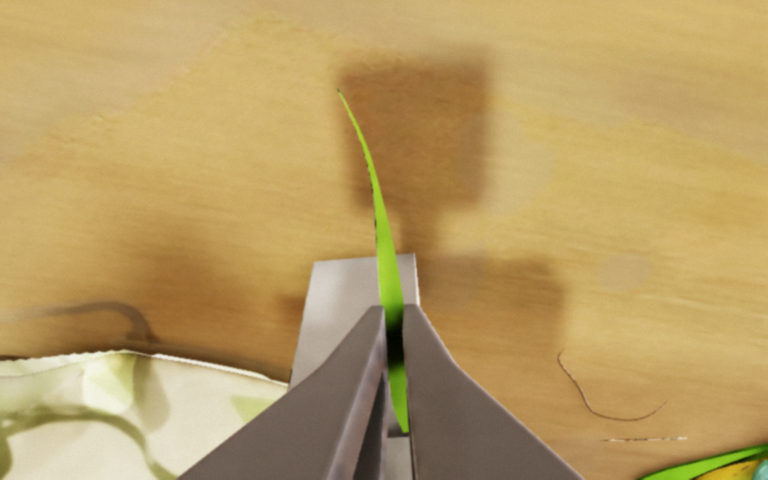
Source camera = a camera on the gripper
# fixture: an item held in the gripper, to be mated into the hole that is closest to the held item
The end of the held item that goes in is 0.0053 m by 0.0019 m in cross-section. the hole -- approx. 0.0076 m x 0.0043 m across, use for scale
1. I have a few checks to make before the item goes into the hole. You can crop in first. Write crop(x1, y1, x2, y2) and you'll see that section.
crop(310, 310, 480, 480)
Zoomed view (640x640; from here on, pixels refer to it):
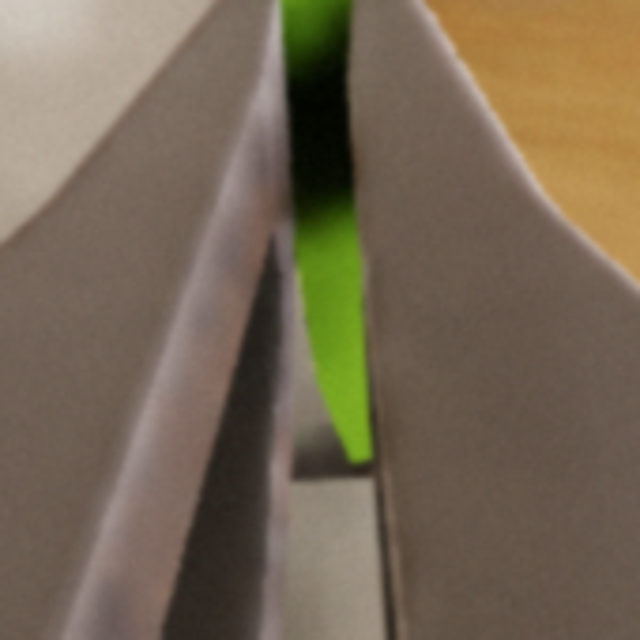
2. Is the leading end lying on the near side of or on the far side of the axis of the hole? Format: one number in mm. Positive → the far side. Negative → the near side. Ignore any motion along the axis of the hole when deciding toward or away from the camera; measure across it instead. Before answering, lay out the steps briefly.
Leading end at (364, 449), hole at (324, 451)
Gap along the axis ≈ 2.5 mm
Pushed straight in, it lands at (367, 471)
Its miss has a component of 27.7 px to the near side
Scale that way ≈ 13.31 px/mm
Offset = 27.7 / 13.31 = 2.1 mm
=> -2.1
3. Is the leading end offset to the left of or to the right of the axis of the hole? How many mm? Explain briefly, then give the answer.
Leading end at (364, 449), hole at (324, 451)
Gap along the axis ≈ 2.5 mm
Pushed straight in, it lands at (367, 471)
Its miss has a component of 39.6 px right
Scale that way ≈ 15.07 px/mm
Offset = 39.6 / 15.07 = 2.6 mm
=> right, 2.6 mm
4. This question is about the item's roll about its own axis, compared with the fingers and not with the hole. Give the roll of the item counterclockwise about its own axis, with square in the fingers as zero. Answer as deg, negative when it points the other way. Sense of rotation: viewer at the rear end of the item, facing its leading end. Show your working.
Across its leading end, its midline runs from (344, 453) to (384, 444)
Square in the fingers, that would run from (343, 450) to (384, 447)
So it's rolled about 11° counterclockwise
=> 11
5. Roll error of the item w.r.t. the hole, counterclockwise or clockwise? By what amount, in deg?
counterclockwise, 11 degrees
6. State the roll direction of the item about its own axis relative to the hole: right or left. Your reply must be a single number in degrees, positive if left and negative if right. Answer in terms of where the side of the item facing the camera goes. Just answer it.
-11
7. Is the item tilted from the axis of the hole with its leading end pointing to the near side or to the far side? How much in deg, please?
near side, 11 degrees
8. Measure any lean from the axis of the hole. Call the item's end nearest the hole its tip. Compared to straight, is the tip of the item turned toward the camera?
Yes
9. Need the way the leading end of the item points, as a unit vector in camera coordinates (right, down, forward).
[0.12, 0.90, 0.42]
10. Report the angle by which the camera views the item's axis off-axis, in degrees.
45 degrees
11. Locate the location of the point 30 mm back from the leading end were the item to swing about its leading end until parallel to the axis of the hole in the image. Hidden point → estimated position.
(314, 131)
